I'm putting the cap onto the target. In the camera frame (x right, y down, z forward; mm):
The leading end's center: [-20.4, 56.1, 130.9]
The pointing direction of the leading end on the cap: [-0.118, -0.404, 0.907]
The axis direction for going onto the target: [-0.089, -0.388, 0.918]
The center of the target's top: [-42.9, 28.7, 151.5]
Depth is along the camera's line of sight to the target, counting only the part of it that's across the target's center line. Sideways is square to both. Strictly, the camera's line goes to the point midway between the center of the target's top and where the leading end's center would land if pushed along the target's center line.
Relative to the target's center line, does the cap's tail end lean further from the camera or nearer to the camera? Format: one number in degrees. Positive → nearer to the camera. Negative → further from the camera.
-0.7
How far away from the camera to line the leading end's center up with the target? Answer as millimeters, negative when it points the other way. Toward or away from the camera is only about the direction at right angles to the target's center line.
-12.4
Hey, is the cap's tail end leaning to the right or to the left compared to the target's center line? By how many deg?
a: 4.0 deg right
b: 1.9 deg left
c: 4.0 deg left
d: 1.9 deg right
d
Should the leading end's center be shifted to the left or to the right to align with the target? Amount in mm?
Left, 23.1 mm
